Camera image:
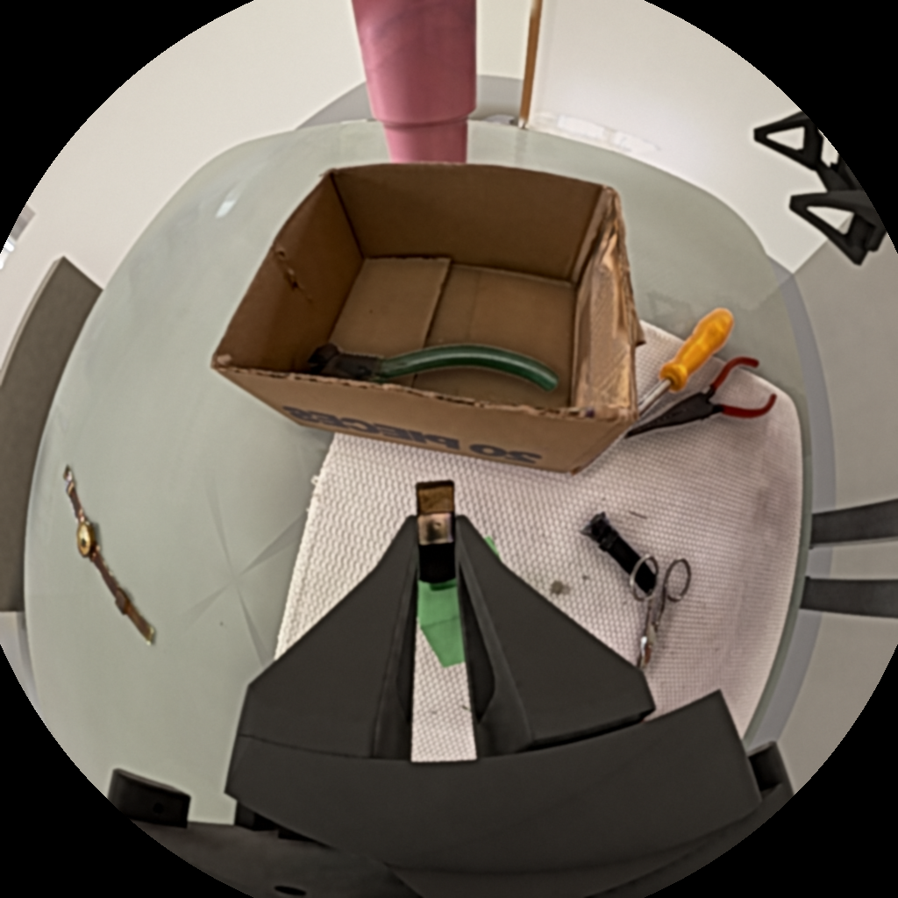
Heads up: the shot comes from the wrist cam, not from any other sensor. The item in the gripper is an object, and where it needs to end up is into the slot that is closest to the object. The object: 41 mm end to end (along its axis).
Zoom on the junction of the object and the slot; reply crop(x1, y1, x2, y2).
crop(320, 450, 530, 660)
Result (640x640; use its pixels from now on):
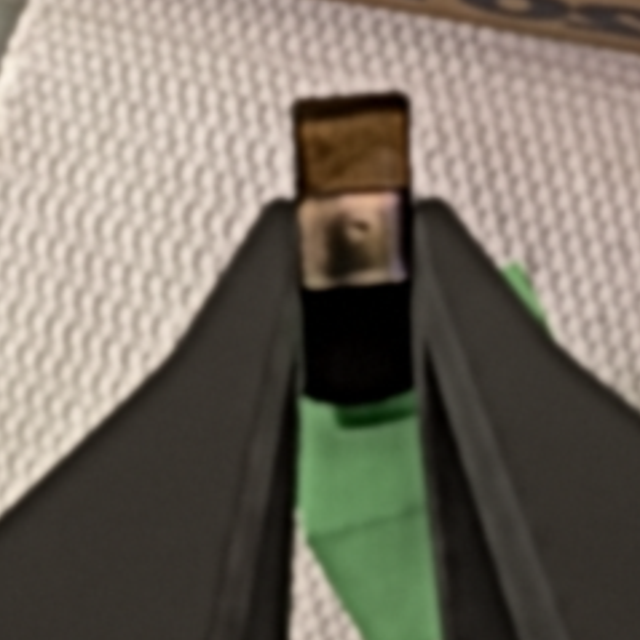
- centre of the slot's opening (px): (418, 392)
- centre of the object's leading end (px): (362, 397)
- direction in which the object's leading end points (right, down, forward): [0.01, 0.92, 0.39]
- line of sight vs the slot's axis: 47°
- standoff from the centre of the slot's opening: 6 mm
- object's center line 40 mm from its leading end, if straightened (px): (247, 115)
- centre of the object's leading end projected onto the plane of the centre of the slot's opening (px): (376, 430)
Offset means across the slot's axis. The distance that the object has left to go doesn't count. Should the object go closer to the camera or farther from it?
Farther
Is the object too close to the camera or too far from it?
Too close
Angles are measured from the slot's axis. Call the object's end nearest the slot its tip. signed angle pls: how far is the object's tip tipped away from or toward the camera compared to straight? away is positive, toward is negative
+5°
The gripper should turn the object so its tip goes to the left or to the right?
So the tip goes to the right.
